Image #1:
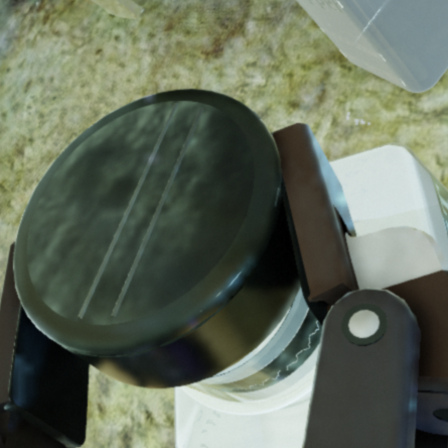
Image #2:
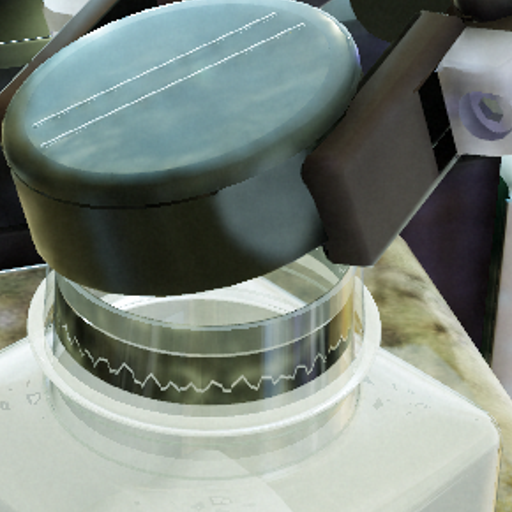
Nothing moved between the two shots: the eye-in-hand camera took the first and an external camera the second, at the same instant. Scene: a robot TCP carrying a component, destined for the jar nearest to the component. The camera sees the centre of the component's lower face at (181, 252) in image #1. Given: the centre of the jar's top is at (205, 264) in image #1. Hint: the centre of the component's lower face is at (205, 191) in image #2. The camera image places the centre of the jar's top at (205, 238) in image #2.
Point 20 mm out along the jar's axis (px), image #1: (143, 235)
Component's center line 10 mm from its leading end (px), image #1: (158, 228)
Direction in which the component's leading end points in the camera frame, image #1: [0.45, 0.57, 0.69]
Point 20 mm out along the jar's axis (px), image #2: (207, 128)
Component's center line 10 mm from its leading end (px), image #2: (190, 137)
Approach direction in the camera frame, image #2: [0.02, 0.83, 0.56]
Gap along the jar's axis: 8.5 mm
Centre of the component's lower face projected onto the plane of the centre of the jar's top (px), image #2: (204, 237)
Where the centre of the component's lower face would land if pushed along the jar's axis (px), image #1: (206, 264)
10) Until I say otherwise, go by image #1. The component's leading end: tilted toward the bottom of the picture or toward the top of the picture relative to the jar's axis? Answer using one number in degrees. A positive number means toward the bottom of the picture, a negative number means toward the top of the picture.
13.7
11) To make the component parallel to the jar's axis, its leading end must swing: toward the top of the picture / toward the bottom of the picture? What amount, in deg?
13.7° up
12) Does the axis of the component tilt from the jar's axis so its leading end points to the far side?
Yes
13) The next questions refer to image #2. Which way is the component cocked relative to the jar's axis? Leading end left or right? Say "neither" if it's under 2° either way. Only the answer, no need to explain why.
Right
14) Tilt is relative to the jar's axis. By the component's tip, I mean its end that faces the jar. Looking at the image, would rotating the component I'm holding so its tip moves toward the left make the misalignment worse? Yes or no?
No
